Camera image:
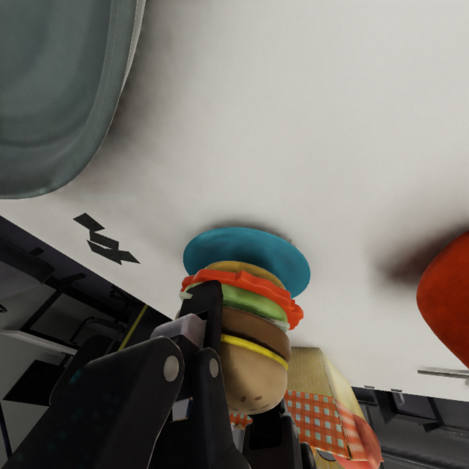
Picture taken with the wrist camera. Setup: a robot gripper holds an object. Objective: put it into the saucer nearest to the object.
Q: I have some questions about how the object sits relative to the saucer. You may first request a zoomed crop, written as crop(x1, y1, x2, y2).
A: crop(100, 150, 390, 440)
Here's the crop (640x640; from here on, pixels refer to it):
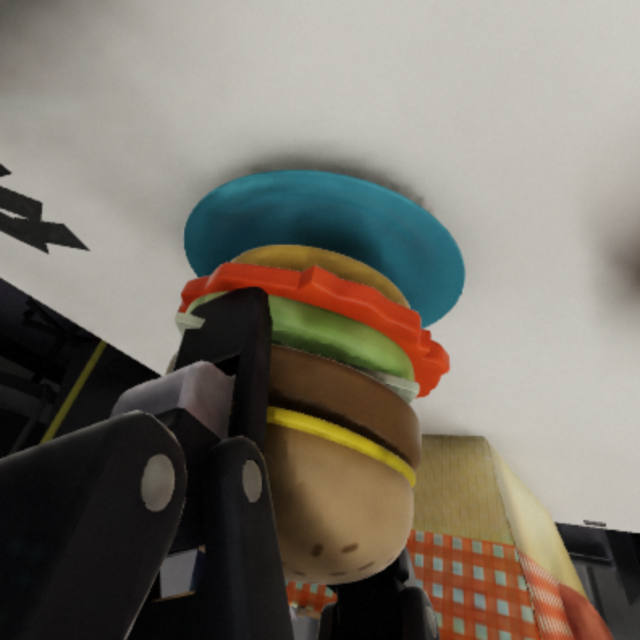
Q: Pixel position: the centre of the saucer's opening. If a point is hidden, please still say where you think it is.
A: (318, 277)
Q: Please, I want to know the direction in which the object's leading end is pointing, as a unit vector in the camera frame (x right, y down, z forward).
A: [0.21, -0.70, 0.69]
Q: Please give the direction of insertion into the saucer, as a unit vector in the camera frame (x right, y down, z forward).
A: [0.18, -0.69, 0.70]
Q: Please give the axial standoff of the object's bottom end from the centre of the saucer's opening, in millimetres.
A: 10.9
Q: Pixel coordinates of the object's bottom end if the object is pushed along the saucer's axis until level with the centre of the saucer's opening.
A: (319, 269)
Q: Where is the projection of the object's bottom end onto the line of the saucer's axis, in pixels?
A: (313, 305)
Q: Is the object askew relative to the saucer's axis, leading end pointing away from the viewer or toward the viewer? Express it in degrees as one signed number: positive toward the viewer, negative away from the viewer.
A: +1
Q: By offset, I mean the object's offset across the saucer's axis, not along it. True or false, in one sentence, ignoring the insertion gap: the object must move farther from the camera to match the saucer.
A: True, it must move farther from the camera.
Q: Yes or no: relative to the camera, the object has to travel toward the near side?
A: No
